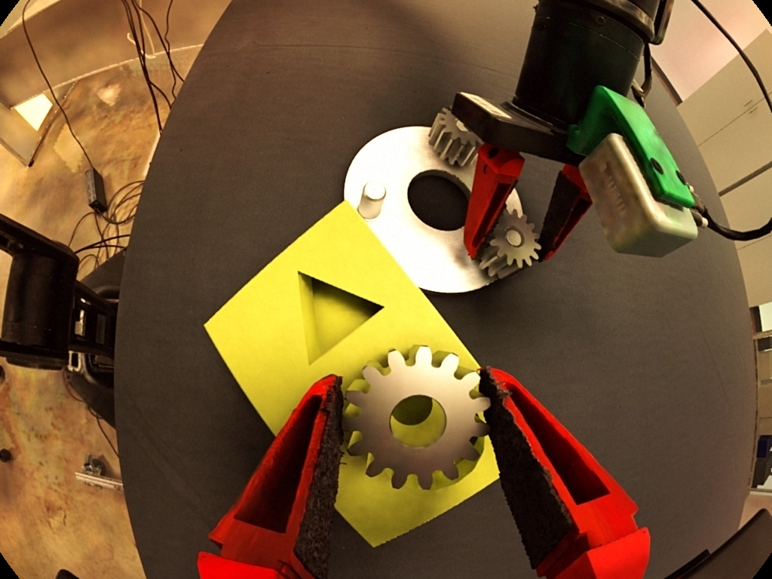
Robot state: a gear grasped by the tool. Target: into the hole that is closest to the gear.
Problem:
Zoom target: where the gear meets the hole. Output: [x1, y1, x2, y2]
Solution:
[200, 199, 580, 579]
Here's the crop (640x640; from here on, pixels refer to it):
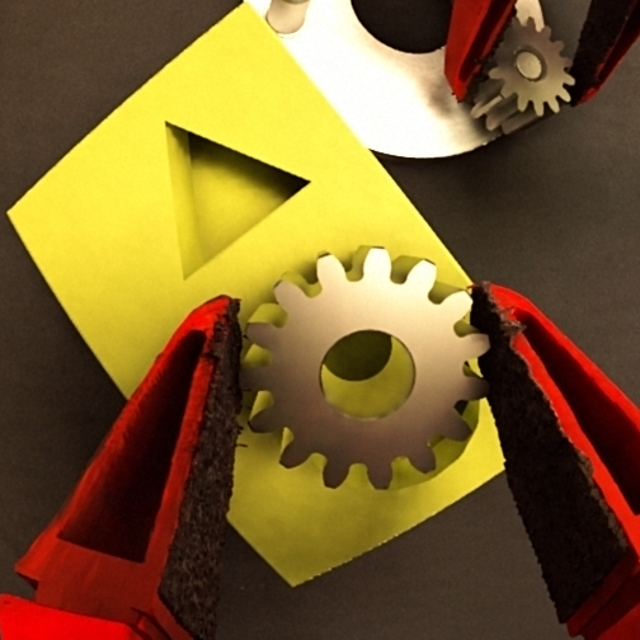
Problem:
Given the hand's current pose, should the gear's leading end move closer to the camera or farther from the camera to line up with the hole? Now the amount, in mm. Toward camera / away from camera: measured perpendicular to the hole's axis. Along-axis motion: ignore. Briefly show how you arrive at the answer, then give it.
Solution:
Leading end at (355, 346), hole at (385, 410)
Gap along the axis ≈ 7.1 mm
Pushed straight in, it lands at (357, 337)
Its miss has a component of 71.7 px closer to the camera
Scale that way ≈ 4.17 px/mm
Offset = 71.7 / 4.17 = 17.2 mm
Answer: 17.2 mm farther
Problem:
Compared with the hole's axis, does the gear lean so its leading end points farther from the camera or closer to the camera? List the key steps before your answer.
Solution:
Leading end at (355, 346)
20 mm back along its center line: (364, 368)
If it were straight, that would be at (349, 377)
The difference has a component of 9.6 px closer to the camera
At about 5.43 px/mm, that's 9.6 / 5.43 = 1.8 mm
Its back end leans asin(1.8 / 20) = 5° that way, so its leading end points farther from the camera
Answer: Farther
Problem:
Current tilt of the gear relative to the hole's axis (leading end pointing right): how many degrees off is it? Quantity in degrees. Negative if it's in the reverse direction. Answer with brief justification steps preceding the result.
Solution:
Leading end at (355, 346)
20 mm back along its center line: (364, 368)
If it were straight, that would be at (349, 377)
The difference has a component of 14.6 px right
At about 5.88 px/mm, that's 14.6 / 5.88 = 2.5 mm
Its back end leans asin(2.5 / 20) = 7° that way, so its leading end points left
Answer: -7
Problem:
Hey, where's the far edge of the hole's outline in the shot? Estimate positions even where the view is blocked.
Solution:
(377, 490)
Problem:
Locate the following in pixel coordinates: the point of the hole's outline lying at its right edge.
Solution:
(480, 413)
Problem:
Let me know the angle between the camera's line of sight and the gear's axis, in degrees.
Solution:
12
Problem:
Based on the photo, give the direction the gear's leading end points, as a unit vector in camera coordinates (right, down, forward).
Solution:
[0.00, 0.16, 0.99]
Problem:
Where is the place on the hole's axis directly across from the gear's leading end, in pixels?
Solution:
(385, 423)
